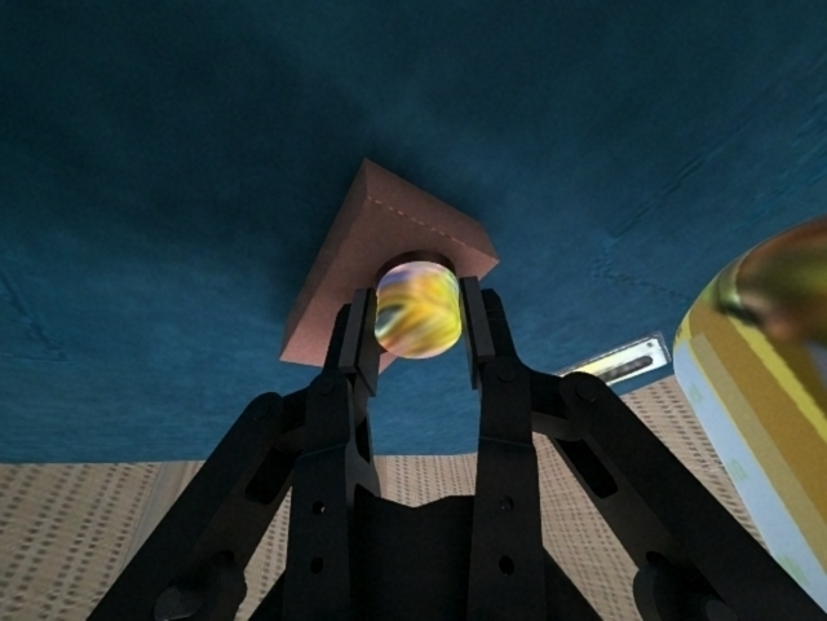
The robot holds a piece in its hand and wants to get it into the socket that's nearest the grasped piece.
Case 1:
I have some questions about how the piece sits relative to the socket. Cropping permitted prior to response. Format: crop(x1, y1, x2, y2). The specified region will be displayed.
crop(340, 220, 500, 380)
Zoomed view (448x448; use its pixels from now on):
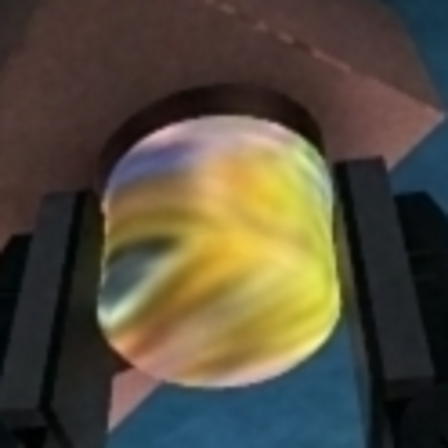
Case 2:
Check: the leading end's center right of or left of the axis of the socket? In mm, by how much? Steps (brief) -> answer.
Leading end at [217, 203], socket at [210, 174]
Gap along the axis ≈ 6.0 mm
Pushed straight in, it lands at [212, 175]
Its miss has a component of 2.0 px right
Scale that way ≈ 6.33 px/mm
Offset = 2.0 / 6.33 = 0.3 mm
Final answer: 0.3 mm right
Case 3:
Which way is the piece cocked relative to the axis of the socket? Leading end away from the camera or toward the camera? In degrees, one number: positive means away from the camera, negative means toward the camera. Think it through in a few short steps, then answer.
If it were straight, the piece would be seen about 49° from end-on
It's seen about 45° from end-on
Its rear end leans 49 - 45 = 4° toward the camera, so its leading end points away from the camera
Final answer: 4
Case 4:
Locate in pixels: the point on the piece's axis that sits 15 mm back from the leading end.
[219, 278]
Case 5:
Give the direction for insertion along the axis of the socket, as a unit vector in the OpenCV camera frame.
[-0.14, -0.78, 0.61]
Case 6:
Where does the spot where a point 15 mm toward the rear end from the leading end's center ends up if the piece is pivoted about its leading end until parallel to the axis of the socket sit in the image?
[233, 281]
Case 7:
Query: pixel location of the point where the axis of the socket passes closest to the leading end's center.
[215, 203]
